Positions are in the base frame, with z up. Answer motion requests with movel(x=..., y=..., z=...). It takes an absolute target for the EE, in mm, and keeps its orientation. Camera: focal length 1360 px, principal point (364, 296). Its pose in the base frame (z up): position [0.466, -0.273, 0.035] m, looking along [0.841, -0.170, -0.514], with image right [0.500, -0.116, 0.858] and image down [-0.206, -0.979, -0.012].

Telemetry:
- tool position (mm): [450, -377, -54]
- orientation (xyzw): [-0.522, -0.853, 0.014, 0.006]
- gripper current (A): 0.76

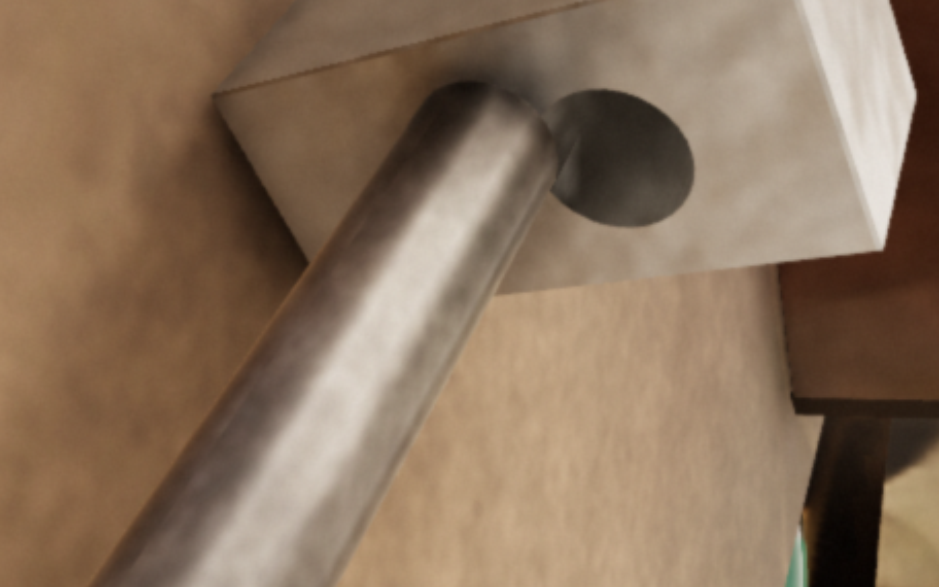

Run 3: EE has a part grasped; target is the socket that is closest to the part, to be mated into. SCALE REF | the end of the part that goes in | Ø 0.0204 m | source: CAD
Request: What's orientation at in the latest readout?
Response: [-0.522, -0.853, 0.014, 0.006]
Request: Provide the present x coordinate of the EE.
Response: 450 mm
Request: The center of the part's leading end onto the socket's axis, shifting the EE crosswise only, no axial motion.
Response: movel(x=452, y=-381, z=-38)
